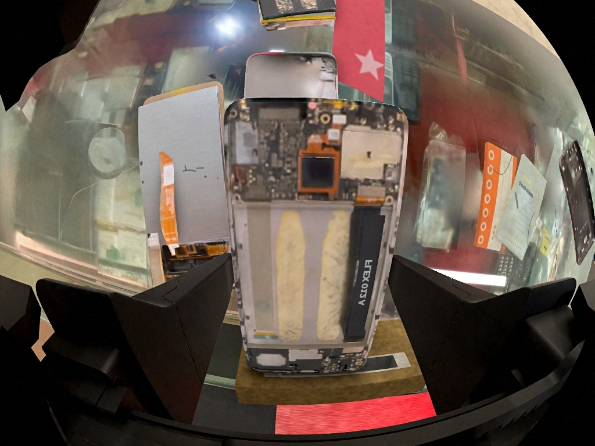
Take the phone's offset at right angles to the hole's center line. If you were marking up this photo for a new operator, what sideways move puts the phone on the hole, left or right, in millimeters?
Right, 20 mm

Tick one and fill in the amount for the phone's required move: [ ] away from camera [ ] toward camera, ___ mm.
Away from camera, 7 mm

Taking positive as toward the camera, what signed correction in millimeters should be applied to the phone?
-7 mm

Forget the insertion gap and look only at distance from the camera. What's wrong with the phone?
Too close to the camera.
